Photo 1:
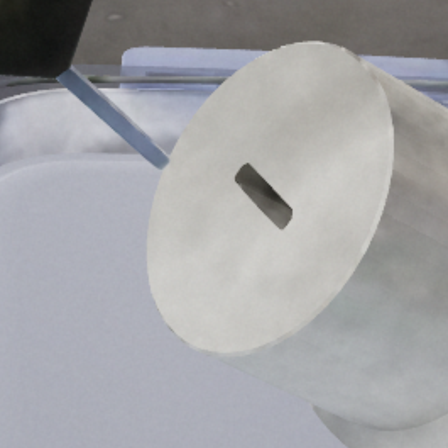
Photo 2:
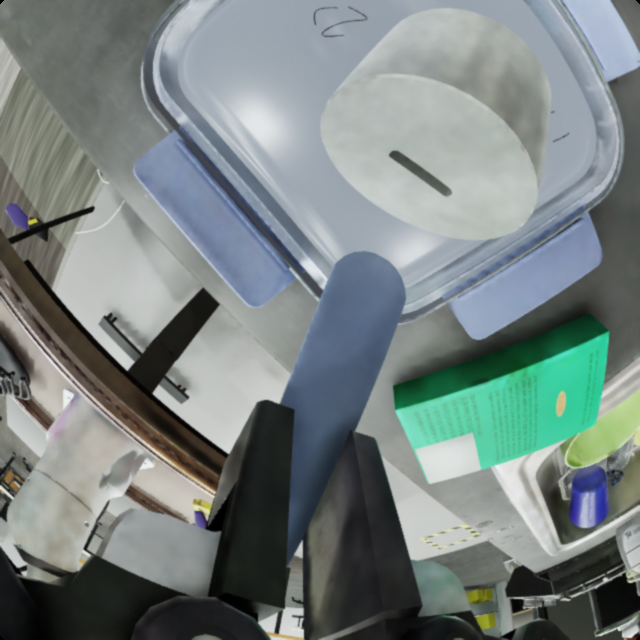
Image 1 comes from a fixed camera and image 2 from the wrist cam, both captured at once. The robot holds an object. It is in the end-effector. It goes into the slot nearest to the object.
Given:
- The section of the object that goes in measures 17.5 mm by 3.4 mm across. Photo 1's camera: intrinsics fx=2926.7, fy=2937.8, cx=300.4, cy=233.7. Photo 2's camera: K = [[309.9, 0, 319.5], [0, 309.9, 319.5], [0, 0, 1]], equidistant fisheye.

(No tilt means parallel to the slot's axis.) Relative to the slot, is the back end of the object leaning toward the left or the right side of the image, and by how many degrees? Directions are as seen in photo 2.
Toward the right side, 6 degrees

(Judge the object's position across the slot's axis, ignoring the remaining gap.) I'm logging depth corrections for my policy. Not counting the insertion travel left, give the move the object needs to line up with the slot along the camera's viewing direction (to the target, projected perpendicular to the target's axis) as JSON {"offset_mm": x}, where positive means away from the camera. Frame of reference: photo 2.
{"offset_mm": -2.1}

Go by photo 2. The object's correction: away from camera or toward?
Toward the camera.

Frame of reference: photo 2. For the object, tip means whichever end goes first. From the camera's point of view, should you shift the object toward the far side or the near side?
The near side

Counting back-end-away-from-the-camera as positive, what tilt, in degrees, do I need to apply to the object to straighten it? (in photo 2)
9 degrees

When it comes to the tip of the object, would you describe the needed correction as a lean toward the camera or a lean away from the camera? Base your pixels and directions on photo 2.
Toward
